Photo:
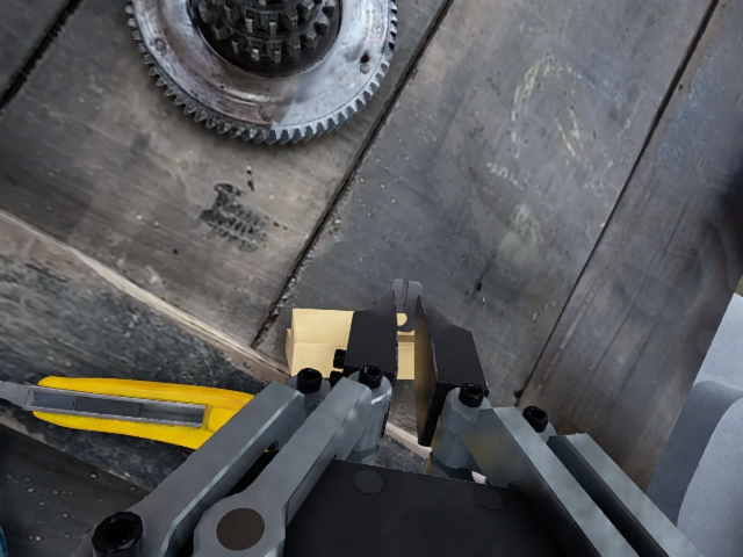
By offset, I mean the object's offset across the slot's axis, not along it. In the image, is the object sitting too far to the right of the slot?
No

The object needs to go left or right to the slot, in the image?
Right

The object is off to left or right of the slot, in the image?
Left

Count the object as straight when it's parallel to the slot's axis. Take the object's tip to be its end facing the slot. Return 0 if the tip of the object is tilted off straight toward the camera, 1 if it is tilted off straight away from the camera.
0

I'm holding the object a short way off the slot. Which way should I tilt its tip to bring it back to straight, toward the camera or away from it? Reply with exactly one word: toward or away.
away

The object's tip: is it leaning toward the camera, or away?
toward

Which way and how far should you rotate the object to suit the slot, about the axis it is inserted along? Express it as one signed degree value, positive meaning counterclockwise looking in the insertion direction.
+12°

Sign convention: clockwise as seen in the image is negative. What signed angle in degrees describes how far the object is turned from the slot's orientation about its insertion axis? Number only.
-12

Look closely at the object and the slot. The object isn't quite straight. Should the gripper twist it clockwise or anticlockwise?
anticlockwise
